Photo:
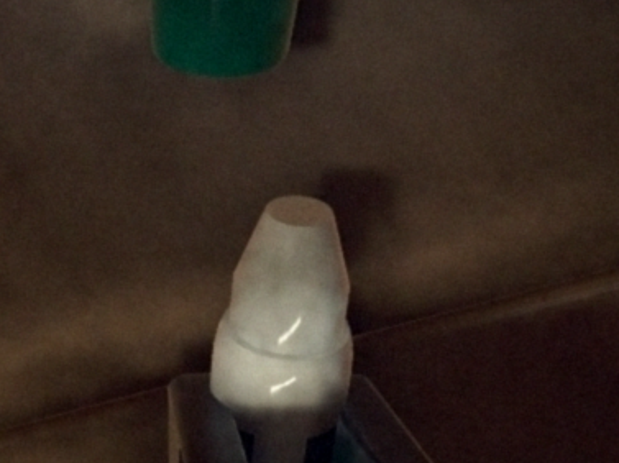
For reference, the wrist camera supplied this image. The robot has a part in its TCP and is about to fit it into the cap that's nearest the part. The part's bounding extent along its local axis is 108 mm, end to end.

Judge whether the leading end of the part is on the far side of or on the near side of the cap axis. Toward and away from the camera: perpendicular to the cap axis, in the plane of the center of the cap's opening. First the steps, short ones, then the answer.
Leading end at (299, 210), cap at (219, 49)
Gap along the axis ≈ 16.9 mm
Pushed straight in, it lands at (316, 81)
Its miss has a component of 26.2 px to the near side
Scale that way ≈ 3.49 px/mm
Offset = 26.2 / 3.49 = 7.5 mm
=> near side
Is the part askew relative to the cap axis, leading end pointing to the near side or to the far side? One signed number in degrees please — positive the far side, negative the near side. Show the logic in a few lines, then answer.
Leading end at (299, 210)
30 mm back along its center line: (275, 407)
If it were straight, that would be at (274, 400)
The difference has a component of 6.8 px to the near side
At about 4.7 px/mm, that's 6.8 / 4.7 = 1.4 mm
Its back end leans asin(1.4 / 30) = 3° that way, so its leading end points to the far side
=> 3
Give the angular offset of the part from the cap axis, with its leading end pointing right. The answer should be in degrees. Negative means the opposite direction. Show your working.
Leading end at (299, 210)
30 mm back along its center line: (275, 407)
If it were straight, that would be at (274, 400)
The difference has a component of 1.1 px right
At about 7.55 px/mm, that's 1.1 / 7.55 = 0.1 mm
Its back end leans asin(0.1 / 30) = 0° that way
=> 0
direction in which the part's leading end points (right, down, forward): [-0.02, -0.85, -0.53]
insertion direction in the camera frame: [-0.02, -0.82, -0.57]
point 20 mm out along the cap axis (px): (208, 194)
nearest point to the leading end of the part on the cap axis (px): (209, 173)
